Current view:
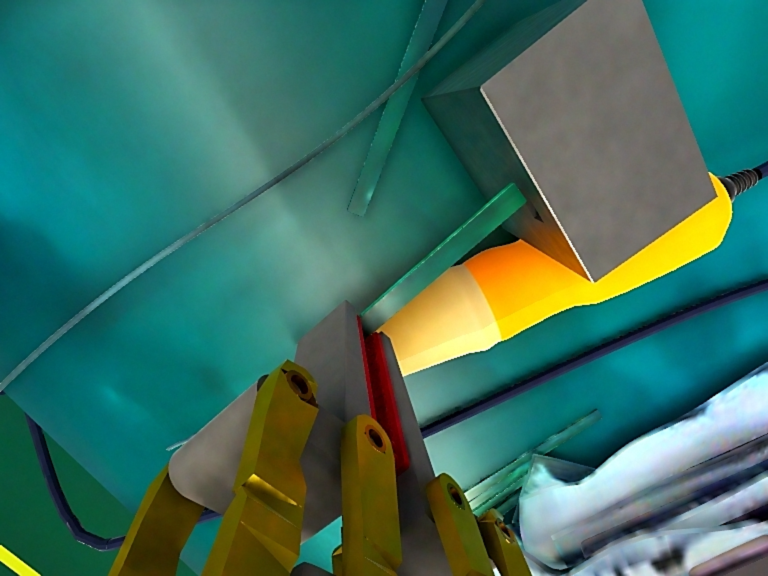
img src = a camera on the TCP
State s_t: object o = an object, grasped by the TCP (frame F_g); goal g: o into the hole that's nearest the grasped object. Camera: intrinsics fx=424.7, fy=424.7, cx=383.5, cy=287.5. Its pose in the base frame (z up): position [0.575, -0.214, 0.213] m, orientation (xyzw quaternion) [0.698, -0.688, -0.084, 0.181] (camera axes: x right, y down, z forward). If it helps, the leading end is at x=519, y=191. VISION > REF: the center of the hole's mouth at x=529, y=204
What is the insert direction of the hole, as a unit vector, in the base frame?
[0.63, -0.77, 0.00]
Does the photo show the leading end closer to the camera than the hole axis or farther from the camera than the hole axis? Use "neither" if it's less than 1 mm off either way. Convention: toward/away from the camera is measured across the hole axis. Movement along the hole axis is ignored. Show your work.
Leading end at x=519, y=191, hole at x=529, y=204
Gap along the axis ≈ 1.9 mm
Pushed straight in, it lands at x=524, y=187
Its miss has a component of 6.7 px closer to the camera
Scale that way ≈ 0.85 px/mm
Offset = 6.7 / 0.85 = 7.9 mm
Answer: closer
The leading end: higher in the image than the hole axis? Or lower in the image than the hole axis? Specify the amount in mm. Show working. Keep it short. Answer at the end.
Leading end at x=519, y=191, hole at x=529, y=204
Gap along the axis ≈ 1.9 mm
Pushed straight in, it lands at x=524, y=187
Its miss has a component of 16.7 px up in the image
Scale that way ≈ 3.15 px/mm
Offset = 16.7 / 3.15 = 5.3 mm
Answer: 5.3 mm higher
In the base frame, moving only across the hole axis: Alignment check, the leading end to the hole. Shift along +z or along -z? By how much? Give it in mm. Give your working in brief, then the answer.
Move down in the image ≈ 5.3 mm, along [-0.71, -0.58, 0.40]
Move farther from the camera ≈ 7.8 mm, along [-0.31, -0.25, -0.92]
z: 5.3 × 0.4 + 7.8 × -0.92 = -5.1 mm
Answer: 5.1 mm -z
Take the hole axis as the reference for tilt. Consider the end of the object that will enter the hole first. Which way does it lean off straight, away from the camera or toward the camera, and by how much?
Toward the camera, 4°
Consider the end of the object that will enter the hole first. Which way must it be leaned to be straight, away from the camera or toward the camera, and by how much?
Away from the camera, 4°
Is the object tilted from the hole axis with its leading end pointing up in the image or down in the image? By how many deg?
4 degrees up
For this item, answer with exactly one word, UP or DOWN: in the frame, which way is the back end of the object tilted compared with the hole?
DOWN
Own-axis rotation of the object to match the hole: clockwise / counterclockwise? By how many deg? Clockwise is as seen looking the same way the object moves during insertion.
5 degrees counterclockwise
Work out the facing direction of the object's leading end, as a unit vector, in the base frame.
[0.70, -0.71, 0.04]
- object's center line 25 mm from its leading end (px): x=457, y=245
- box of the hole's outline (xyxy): [515, 186, 544, 222]
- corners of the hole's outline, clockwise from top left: x=515, y=186, x=524, y=190, x=544, y=222, x=534, y=218
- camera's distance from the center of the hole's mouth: 14.9 cm
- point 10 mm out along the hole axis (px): x=504, y=223
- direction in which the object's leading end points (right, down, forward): [0.74, -0.65, -0.20]
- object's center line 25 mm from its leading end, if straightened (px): x=454, y=240
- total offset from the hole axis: 9.5 mm
